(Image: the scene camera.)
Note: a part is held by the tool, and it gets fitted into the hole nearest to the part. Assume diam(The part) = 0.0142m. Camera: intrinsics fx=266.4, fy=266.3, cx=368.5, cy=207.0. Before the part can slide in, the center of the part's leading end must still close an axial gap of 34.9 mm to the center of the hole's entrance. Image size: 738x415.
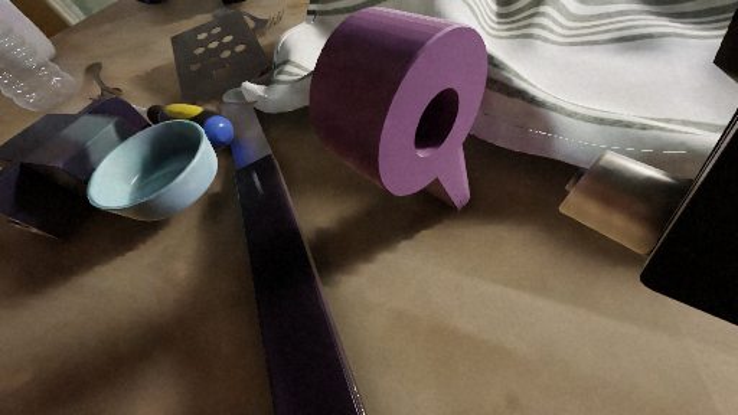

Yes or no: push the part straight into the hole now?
Yes. It's lined up and straight, so push it straight in.
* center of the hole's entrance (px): (437, 124)
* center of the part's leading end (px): (573, 177)
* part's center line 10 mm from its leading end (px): (629, 203)
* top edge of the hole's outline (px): (454, 89)
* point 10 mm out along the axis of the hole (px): (468, 138)
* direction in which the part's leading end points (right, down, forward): [-0.68, -0.54, 0.50]
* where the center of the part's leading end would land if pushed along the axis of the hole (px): (437, 118)
